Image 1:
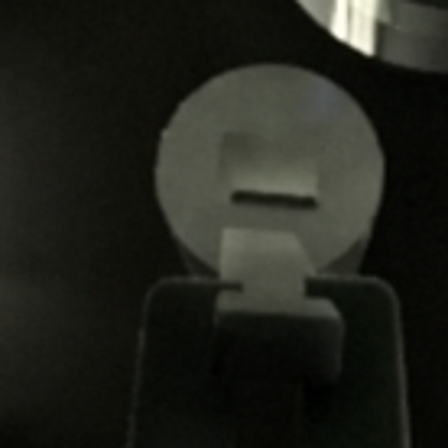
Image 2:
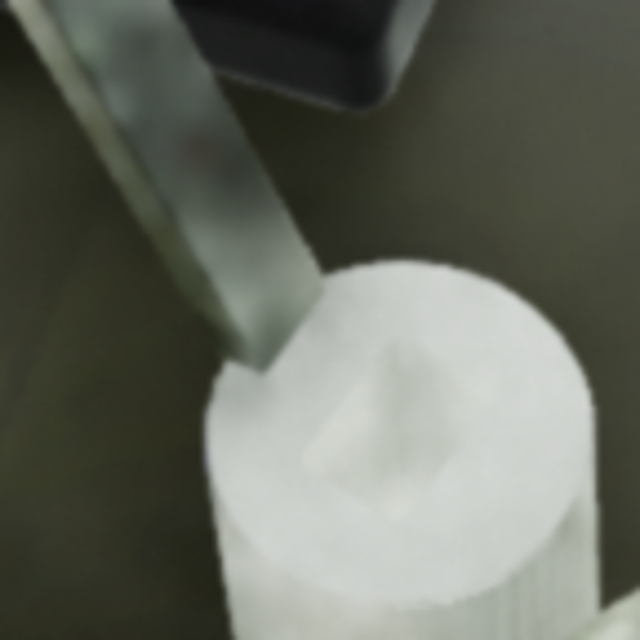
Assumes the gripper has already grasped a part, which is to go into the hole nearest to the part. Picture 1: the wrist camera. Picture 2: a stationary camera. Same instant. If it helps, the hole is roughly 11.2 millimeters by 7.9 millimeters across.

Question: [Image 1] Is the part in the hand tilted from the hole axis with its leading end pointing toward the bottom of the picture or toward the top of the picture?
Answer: up
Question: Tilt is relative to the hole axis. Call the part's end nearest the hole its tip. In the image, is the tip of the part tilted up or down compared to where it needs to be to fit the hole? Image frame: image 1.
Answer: up
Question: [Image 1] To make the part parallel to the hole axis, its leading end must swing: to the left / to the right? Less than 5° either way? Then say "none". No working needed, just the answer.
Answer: none
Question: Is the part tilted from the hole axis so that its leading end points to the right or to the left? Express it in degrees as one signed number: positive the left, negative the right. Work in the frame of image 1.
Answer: +2
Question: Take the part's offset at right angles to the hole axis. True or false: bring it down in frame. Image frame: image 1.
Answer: False
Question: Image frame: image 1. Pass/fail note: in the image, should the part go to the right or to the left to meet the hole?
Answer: To the right
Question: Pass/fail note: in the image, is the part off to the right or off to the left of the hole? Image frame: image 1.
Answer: Off to the left
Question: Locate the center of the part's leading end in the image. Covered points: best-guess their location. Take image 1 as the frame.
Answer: [258, 249]
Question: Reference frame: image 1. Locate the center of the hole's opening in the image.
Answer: [269, 170]
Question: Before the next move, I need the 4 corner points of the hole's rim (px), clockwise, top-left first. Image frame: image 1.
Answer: [221, 131], [324, 139], [317, 210], [213, 201]
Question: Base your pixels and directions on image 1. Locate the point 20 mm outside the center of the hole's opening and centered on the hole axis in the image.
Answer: [265, 118]
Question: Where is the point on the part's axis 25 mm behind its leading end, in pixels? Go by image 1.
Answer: [264, 279]
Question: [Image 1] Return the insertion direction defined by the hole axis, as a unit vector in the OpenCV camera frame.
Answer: [0.05, 0.35, 0.93]
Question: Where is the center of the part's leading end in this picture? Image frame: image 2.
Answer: [274, 323]
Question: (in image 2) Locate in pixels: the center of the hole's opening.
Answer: [398, 427]
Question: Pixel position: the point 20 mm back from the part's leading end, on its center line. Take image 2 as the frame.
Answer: [166, 135]
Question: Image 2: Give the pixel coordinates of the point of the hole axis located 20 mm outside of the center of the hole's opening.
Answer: [383, 264]
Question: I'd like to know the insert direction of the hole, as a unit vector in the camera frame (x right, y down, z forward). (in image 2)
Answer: [0.07, 0.63, 0.77]
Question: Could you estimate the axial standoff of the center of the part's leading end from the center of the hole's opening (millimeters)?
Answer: 3.6
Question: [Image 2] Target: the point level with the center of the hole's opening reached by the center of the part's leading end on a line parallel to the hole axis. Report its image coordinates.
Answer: [278, 351]
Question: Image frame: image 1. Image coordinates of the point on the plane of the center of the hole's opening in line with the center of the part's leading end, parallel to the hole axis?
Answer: [258, 256]
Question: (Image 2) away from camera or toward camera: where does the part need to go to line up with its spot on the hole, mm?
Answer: toward camera, 6.4 mm
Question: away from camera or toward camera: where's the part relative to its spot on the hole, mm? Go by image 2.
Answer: away from camera, 6.4 mm
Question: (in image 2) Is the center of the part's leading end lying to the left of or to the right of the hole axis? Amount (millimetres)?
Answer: 7.0 mm left
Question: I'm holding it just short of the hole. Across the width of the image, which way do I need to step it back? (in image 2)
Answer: To the right.
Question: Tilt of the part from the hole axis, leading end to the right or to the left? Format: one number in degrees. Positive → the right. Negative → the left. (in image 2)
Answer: +15
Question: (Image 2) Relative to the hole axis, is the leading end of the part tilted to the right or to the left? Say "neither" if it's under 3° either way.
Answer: right
